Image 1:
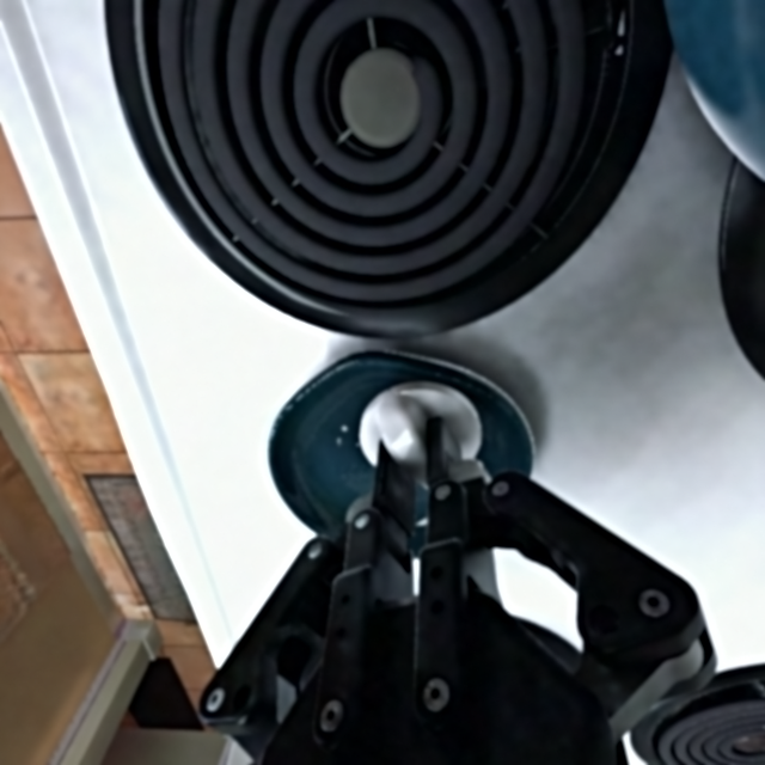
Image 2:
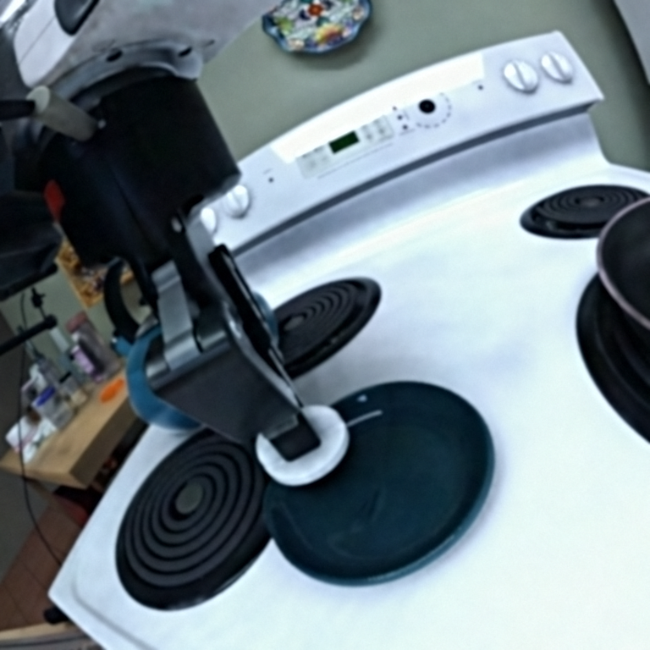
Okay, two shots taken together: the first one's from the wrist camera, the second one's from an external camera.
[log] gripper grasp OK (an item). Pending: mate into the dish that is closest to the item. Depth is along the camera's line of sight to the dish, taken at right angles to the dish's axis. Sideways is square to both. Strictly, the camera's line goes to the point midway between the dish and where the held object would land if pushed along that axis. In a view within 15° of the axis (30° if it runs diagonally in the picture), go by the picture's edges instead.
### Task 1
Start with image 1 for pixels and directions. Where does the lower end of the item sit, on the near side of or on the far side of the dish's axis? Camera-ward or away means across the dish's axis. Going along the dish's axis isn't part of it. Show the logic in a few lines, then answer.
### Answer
Image 1: leading end at (420, 430), dish at (398, 473)
Image 2: leading end at (306, 447), dish at (366, 464)
Let g be the gap along the axis, d the offset away from image 1's camera, and s the offset to the right in image 1
s ≈ 9.8 mm
In image 1 it looks -18.4 mm out along the axis: 0.66 g + 0.75 d - 0.02 s = -18.4
In image 2 it looks 26.6 mm out along the axis: 0.68 g - 0.4 d + 0.61 s = 26.6
Solving: g = 10.6 mm, d = -33.6 mm
So: near side
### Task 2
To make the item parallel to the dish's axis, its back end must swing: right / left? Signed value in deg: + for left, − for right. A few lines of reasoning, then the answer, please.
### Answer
Leading end at (420, 430)
20 mm back along its center line: (421, 463)
If it were straight, that would be at (420, 460)
The difference has a component of 0.2 px right
At about 2.55 px/mm, that's 0.2 / 2.55 = 0.1 mm
Its back end leans asin(0.1 / 20) = 0° that way
So: 0
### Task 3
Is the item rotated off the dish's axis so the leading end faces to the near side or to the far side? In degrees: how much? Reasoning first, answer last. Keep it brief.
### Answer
Leading end at (420, 430)
20 mm back along its center line: (421, 463)
If it were straight, that would be at (420, 460)
The difference has a component of 2.9 px to the far side
At about 1.99 px/mm, that's 2.9 / 1.99 = 1.5 mm
Its back end leans asin(1.5 / 20) = 4° that way, so its leading end points to the near side
So: near side, 4°
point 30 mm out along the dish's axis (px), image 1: (396, 519)
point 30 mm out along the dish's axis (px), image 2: (341, 428)
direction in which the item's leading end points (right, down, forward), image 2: [0.40, 0.82, 0.41]
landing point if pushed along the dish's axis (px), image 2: (315, 458)
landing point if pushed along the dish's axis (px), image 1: (419, 417)
